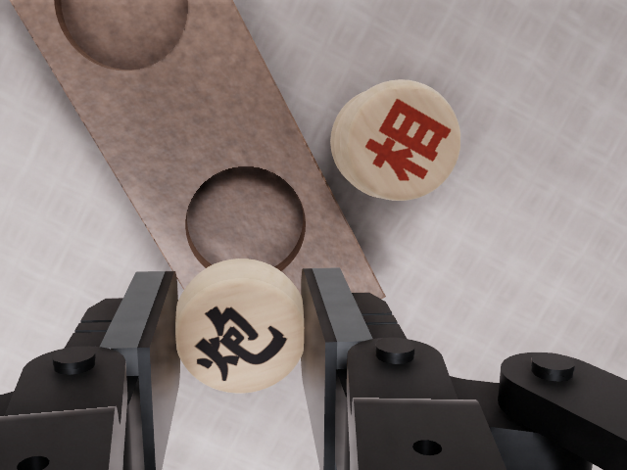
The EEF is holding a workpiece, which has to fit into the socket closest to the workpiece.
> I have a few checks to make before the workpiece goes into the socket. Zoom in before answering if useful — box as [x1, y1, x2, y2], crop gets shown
[70, 60, 460, 450]
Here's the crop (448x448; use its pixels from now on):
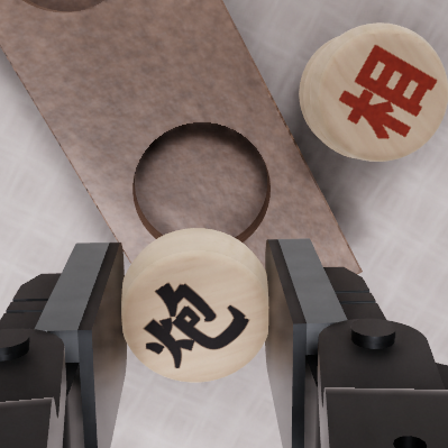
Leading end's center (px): (196, 289)
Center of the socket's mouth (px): (202, 190)
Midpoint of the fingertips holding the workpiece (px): (195, 315)
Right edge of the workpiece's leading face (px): (267, 285)
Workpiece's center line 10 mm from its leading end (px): (196, 319)
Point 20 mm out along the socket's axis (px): (204, 217)
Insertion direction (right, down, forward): [-0.11, -0.24, 0.96]
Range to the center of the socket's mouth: 16.7 cm
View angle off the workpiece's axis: 28°

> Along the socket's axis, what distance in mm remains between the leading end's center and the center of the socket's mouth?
Can't tell exactly when looking along the axis: probably 19 to 37 mm. A look from the side would help.
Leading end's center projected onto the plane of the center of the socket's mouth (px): (194, 240)

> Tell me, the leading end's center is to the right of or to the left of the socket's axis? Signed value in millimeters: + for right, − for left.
-2.1

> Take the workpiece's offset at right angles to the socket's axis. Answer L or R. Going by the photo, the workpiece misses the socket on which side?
L

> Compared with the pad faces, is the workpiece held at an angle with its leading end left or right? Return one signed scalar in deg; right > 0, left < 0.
0

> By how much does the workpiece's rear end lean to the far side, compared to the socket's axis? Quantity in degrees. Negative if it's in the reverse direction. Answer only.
8

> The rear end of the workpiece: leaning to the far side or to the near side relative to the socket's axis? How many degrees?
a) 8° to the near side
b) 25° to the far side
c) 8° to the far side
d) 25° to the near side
c

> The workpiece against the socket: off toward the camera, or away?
away

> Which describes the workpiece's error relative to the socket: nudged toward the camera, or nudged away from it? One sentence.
It's nudged away from the camera.
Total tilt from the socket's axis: 8°
